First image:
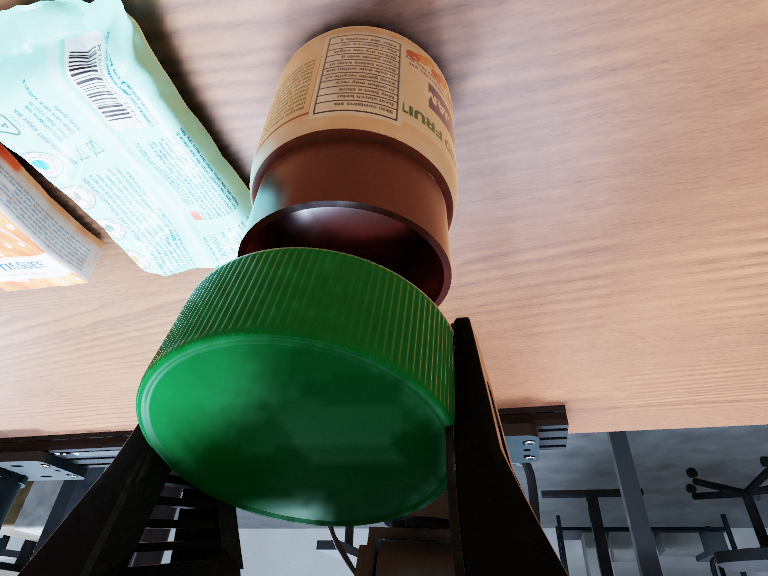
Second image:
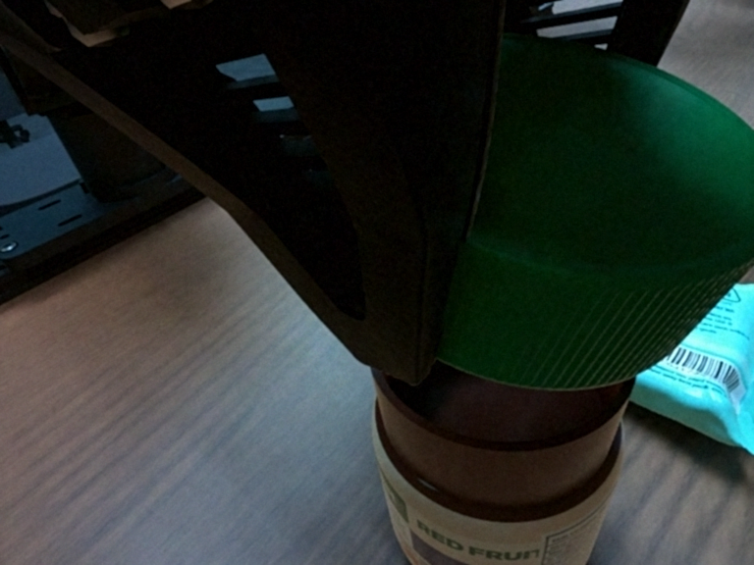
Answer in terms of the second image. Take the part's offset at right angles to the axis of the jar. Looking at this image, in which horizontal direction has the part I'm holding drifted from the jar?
To the right.
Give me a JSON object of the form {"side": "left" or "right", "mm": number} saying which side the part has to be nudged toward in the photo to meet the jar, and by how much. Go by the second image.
{"side": "left", "mm": 2.5}
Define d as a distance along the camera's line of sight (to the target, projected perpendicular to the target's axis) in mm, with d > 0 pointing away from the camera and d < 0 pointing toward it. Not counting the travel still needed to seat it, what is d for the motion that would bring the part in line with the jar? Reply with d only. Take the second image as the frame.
-2.5
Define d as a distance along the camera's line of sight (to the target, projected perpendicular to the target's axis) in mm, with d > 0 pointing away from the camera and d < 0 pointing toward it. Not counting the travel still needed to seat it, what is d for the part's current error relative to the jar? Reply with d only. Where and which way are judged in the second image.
2.5
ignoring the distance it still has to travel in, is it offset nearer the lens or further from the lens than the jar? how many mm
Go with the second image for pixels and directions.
further from the lens, 2.5 mm
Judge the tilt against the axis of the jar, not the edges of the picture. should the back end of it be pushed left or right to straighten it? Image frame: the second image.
left
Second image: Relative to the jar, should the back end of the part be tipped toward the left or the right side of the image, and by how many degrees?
Toward the left side, 13 degrees
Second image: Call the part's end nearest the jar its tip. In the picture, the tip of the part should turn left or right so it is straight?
right
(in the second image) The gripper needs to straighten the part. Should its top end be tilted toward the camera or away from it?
away
